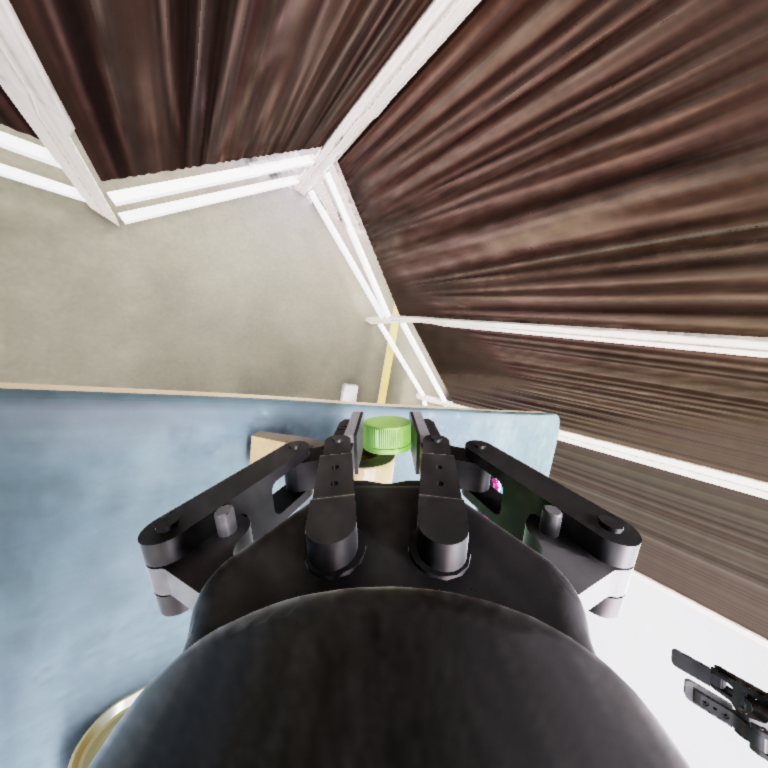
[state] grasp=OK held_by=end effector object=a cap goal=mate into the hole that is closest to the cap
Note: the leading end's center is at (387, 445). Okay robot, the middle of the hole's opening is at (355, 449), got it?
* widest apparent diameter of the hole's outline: 49 px
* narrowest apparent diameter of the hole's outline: 19 px
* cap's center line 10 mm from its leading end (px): (387, 430)
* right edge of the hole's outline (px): (379, 452)
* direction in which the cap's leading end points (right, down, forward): [0.01, 0.99, 0.11]
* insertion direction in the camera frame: [-0.12, 0.99, 0.11]
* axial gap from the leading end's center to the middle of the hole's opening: 5.1 mm
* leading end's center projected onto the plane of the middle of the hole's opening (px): (386, 453)
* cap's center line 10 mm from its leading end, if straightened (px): (389, 430)
